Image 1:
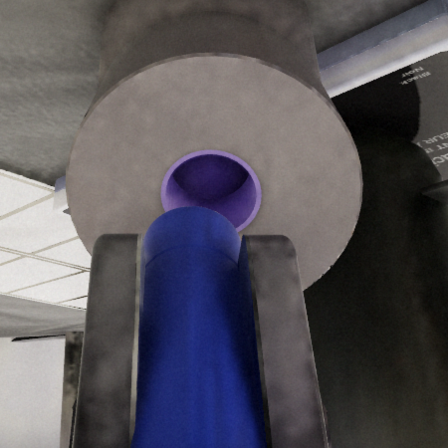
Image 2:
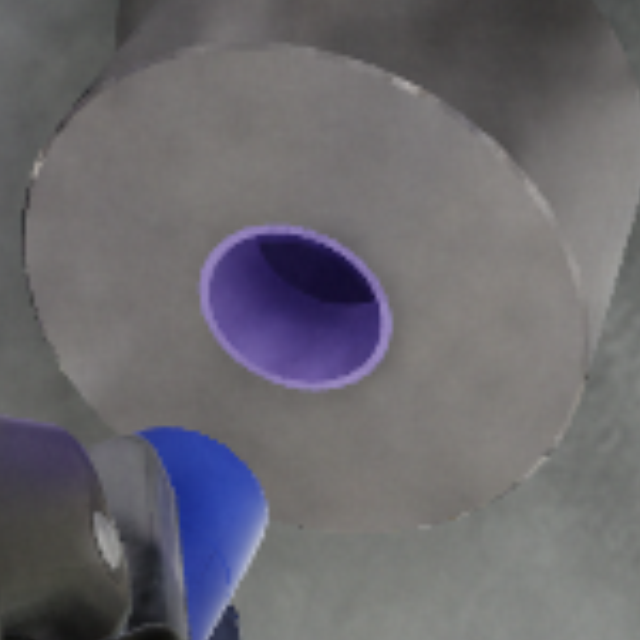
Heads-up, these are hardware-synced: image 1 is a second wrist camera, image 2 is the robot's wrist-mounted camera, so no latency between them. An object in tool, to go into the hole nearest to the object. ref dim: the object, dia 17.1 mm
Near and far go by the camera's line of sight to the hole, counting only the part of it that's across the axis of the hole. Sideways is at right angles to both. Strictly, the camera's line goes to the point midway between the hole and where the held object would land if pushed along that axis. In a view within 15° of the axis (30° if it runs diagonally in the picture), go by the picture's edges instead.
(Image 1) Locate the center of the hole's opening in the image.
(210,195)

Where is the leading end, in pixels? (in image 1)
(191,248)

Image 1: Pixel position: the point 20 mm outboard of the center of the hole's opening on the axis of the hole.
(212,250)

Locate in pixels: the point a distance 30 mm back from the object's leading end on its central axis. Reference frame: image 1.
(194,393)

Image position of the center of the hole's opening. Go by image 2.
(294,309)

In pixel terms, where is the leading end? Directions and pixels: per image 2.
(187,494)

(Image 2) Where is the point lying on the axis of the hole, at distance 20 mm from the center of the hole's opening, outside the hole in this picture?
(235,422)

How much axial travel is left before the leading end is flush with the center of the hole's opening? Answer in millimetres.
26 mm

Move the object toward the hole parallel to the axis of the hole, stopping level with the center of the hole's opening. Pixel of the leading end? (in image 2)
(268,341)

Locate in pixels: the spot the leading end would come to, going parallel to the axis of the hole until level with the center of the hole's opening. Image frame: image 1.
(194,175)

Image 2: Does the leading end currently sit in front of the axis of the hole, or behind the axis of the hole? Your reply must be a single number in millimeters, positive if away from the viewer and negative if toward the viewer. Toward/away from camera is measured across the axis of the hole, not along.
+6

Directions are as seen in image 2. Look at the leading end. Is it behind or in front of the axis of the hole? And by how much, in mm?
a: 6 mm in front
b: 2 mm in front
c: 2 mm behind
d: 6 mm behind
d

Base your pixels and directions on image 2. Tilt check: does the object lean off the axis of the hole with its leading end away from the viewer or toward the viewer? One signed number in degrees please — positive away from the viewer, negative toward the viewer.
+1

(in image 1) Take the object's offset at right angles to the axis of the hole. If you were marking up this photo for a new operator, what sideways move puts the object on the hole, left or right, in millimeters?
Right, 4 mm

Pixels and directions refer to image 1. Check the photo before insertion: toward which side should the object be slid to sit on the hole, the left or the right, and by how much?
The right, 4 mm
